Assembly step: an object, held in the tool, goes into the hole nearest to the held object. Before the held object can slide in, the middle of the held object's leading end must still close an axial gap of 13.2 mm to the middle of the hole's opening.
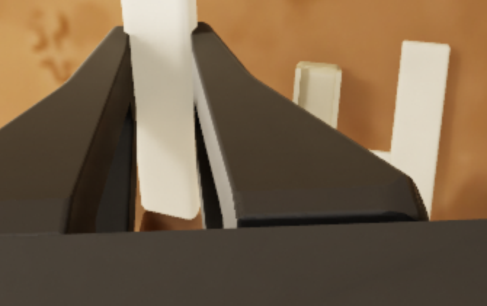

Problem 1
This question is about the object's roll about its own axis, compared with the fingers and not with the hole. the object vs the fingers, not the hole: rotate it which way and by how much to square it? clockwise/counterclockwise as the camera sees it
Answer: counterclockwise, 18°
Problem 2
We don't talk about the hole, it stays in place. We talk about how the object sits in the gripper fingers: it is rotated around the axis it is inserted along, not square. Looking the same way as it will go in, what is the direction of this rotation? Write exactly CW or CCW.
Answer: CW
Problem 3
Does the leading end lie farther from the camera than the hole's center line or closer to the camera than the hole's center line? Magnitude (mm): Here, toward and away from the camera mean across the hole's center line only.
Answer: 3.4 mm closer
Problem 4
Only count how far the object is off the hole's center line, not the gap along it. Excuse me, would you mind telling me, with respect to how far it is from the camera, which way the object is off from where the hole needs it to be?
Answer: Too near the camera
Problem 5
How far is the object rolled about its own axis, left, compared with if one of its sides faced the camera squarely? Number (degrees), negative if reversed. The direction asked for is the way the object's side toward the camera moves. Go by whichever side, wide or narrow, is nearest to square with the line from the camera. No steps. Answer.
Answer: +20
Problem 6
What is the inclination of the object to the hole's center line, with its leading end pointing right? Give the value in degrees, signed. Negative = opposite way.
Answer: +1
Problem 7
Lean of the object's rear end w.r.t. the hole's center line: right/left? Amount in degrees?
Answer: 1° left
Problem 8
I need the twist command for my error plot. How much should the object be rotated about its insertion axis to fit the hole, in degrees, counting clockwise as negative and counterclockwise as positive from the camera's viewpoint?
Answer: 7°
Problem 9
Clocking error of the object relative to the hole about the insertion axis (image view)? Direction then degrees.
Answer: CW 7 deg
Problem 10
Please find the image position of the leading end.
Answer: (172,204)
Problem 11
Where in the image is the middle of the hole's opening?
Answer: (172,229)
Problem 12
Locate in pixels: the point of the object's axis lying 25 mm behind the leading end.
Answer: (166,118)
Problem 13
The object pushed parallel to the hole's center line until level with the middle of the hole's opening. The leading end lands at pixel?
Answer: (173,243)
